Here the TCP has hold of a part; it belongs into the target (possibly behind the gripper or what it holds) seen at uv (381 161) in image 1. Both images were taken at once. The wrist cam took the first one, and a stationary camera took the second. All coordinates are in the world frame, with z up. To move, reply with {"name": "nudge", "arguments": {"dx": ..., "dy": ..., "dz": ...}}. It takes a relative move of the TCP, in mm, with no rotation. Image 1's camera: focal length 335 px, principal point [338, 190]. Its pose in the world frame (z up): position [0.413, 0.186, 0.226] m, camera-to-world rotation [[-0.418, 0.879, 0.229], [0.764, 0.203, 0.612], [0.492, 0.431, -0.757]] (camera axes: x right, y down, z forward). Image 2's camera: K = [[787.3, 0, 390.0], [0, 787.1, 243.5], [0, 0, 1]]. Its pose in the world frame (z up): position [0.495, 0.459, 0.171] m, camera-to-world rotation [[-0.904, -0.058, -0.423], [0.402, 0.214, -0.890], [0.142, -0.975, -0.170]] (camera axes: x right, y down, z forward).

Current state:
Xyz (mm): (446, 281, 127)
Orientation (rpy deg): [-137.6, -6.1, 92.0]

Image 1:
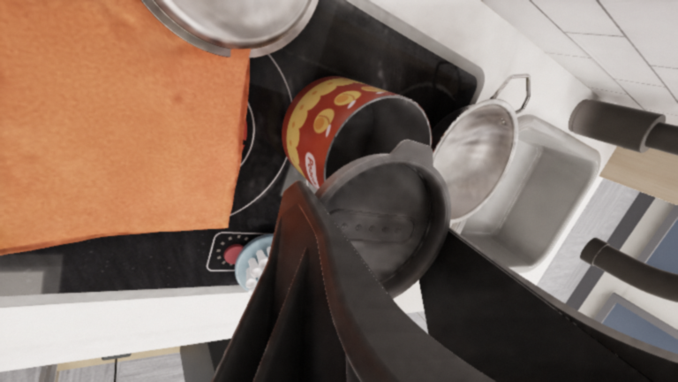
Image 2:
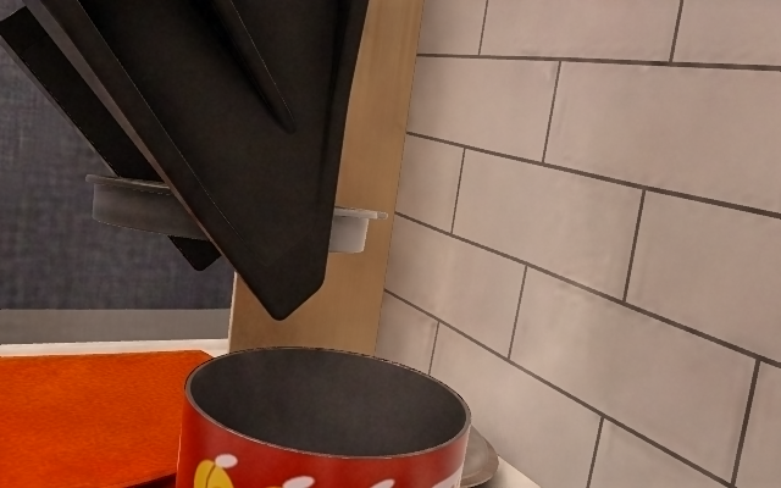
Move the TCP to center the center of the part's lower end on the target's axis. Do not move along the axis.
{"name": "nudge", "arguments": {"dx": -22, "dy": 19, "dz": 0}}
